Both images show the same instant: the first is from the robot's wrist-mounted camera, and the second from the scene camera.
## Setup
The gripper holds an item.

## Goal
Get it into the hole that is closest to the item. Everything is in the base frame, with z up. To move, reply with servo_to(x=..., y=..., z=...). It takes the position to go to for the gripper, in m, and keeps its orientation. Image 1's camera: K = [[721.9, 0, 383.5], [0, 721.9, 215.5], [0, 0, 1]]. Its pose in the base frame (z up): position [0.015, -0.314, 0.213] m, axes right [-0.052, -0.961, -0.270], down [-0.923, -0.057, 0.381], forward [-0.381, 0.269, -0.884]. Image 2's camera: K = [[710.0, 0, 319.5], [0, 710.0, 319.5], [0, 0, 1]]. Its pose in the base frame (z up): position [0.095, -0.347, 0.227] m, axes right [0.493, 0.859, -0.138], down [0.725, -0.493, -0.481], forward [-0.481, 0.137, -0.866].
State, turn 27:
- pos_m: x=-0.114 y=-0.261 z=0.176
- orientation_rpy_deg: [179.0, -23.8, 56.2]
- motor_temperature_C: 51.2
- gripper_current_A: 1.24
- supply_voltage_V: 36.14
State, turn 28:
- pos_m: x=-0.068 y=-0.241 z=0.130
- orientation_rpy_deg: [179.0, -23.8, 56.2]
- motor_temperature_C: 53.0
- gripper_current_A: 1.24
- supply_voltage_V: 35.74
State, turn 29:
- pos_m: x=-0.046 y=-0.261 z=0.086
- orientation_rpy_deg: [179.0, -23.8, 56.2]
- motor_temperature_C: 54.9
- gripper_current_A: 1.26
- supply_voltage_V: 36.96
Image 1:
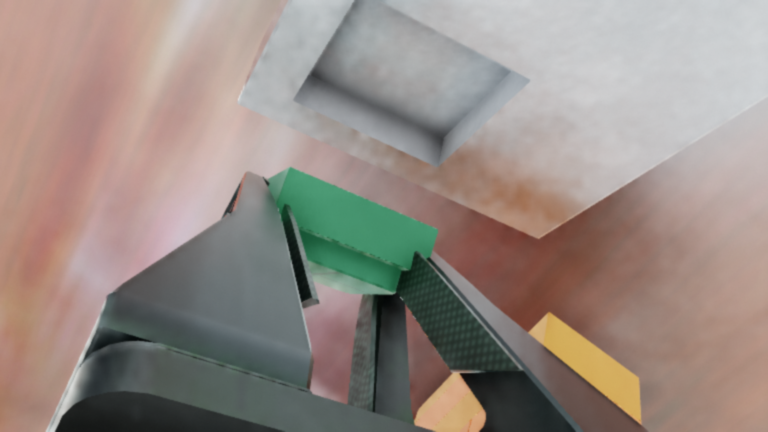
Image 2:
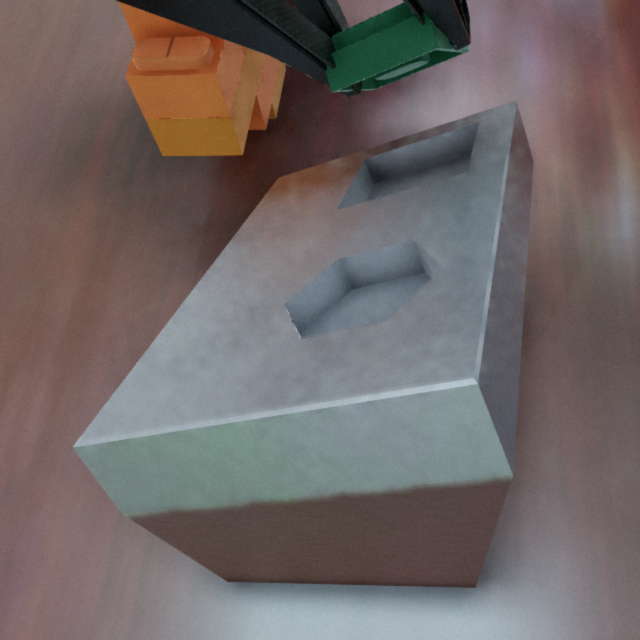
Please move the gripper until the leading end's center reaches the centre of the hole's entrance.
servo_to(x=-0.024, y=-0.273, z=0.076)
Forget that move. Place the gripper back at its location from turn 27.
servo_to(x=-0.114, y=-0.261, z=0.176)
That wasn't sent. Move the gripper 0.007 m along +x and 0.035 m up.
servo_to(x=-0.039, y=-0.261, z=0.121)
